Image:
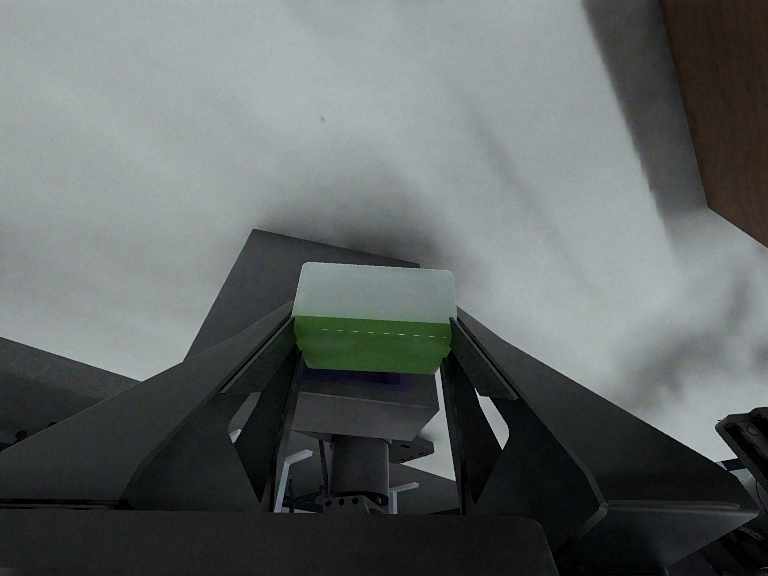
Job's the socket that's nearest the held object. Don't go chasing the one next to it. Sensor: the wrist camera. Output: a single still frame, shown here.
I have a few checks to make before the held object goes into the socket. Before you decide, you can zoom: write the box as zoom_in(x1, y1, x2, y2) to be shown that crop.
zoom_in(240, 60, 610, 430)
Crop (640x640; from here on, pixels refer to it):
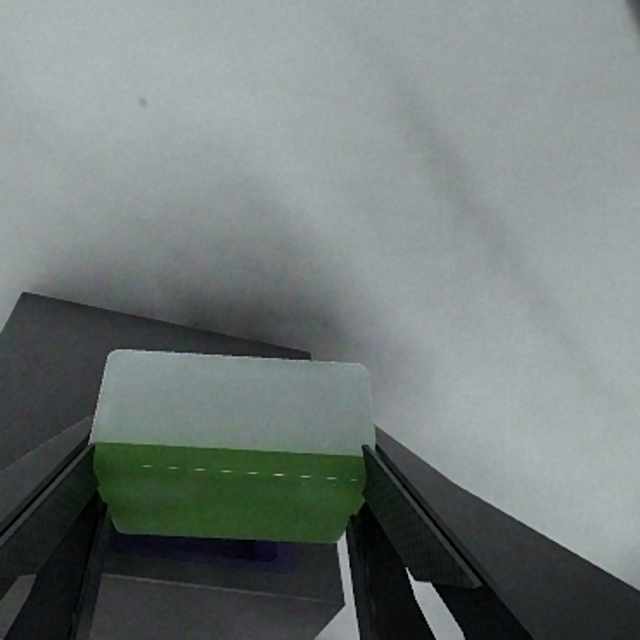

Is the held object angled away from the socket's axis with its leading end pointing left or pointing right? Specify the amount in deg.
Right, 8°

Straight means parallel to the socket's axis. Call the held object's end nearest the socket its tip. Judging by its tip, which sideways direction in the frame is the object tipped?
Right

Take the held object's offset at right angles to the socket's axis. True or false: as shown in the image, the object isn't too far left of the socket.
True

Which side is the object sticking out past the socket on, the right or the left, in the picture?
right

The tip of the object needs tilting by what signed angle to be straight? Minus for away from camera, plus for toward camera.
+16°

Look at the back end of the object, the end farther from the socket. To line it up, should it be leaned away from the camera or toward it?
Away

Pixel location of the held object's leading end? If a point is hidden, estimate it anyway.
x=230, y=487

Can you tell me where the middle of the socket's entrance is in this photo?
x=173, y=499

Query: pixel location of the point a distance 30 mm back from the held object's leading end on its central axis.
x=235, y=428

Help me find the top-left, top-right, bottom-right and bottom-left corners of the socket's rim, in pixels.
x=77, y=439, x=273, y=471, x=277, y=563, x=49, y=533

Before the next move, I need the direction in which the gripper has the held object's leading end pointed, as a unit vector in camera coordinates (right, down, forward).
[-0.06, 0.54, 0.84]

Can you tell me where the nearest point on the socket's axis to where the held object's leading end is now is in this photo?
x=180, y=478

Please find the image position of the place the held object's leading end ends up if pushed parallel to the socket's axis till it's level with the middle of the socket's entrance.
x=222, y=507
